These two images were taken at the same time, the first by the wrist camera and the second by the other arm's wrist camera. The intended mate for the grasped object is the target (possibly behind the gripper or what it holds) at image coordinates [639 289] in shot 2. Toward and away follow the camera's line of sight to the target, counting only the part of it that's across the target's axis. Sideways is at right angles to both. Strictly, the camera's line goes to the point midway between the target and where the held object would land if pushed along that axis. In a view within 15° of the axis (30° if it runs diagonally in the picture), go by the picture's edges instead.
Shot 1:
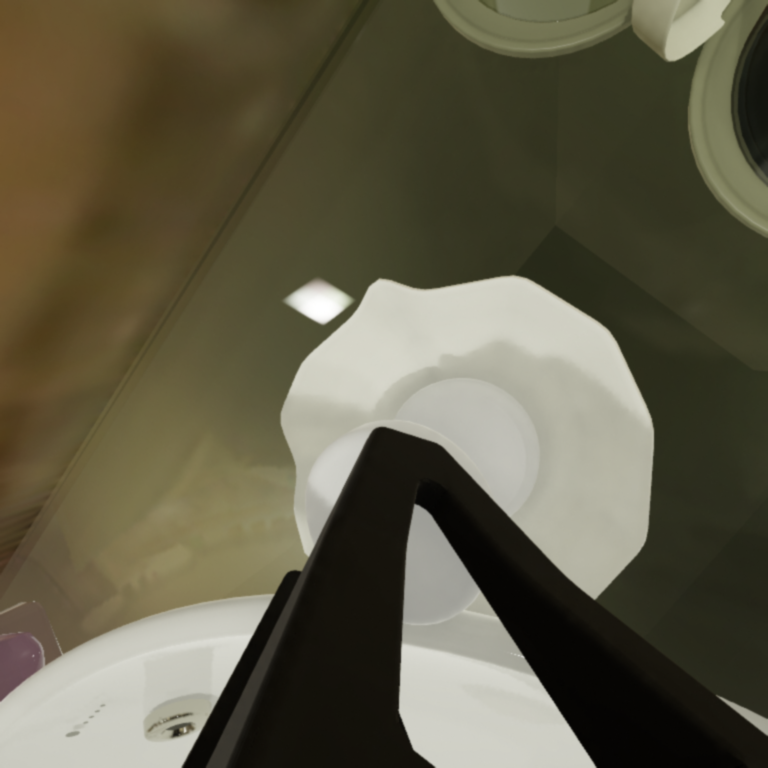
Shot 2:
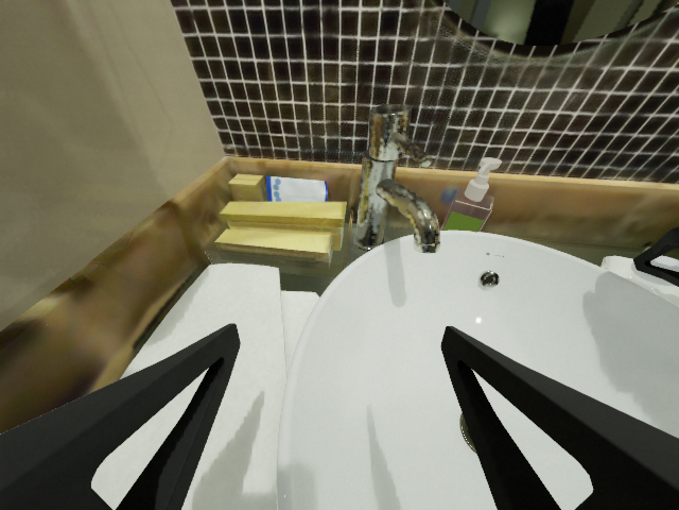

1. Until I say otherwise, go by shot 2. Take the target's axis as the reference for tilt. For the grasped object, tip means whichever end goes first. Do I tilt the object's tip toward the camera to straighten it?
Yes.
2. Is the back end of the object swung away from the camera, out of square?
No
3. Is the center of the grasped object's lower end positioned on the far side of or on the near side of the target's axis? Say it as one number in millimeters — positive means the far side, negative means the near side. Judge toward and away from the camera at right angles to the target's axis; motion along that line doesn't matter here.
-6.5
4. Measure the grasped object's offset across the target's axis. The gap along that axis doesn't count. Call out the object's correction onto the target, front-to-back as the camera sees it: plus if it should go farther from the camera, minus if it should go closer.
+6.5 mm
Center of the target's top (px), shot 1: (457, 457)
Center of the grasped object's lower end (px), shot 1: (410, 508)
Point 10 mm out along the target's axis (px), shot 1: (450, 465)
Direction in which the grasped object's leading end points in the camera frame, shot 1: [0.50, -0.23, 0.83]
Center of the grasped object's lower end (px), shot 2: (657, 273)
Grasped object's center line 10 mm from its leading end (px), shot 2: (662, 267)
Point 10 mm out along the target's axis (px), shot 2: (647, 284)
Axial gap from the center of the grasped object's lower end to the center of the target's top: 31.1 mm
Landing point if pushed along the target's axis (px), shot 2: (632, 288)
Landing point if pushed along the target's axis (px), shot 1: (439, 476)
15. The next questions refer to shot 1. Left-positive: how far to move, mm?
-5.1 mm
